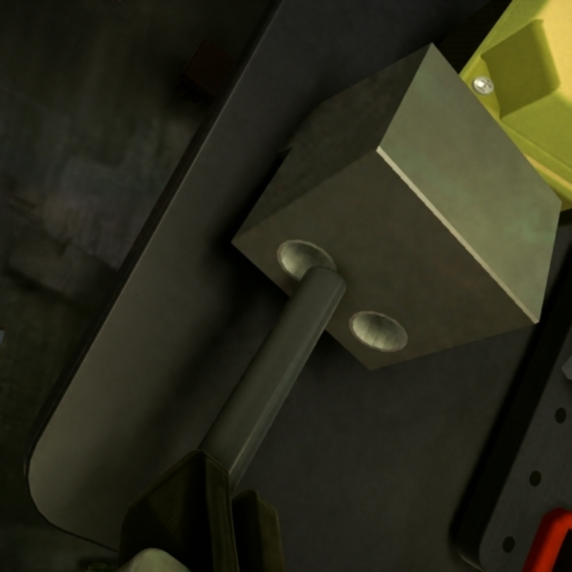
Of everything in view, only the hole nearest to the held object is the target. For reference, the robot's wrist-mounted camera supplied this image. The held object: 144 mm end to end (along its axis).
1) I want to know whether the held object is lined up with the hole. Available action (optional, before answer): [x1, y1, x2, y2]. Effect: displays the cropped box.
[220, 180, 450, 410]
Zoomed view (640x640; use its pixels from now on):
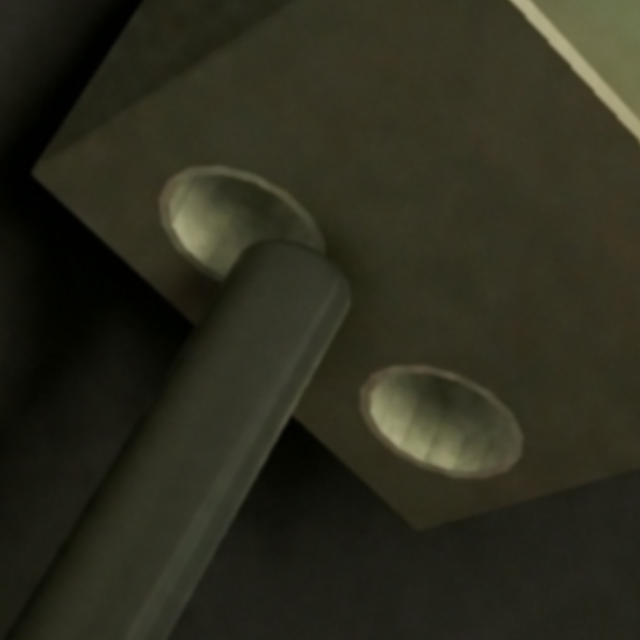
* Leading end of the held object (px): (302, 269)
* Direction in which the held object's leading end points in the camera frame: [0.45, -0.72, 0.53]

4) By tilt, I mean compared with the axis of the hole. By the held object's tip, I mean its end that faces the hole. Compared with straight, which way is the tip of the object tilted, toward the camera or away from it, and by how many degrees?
Toward the camera, 5°

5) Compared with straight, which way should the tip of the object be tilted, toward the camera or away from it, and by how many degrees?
Away from the camera, 5°
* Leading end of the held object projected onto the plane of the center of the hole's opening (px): (305, 264)
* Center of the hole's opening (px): (241, 233)

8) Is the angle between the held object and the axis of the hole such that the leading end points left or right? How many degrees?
Right, 3°
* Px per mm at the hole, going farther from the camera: 6.9
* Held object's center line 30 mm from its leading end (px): (153, 528)
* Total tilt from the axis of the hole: 6°
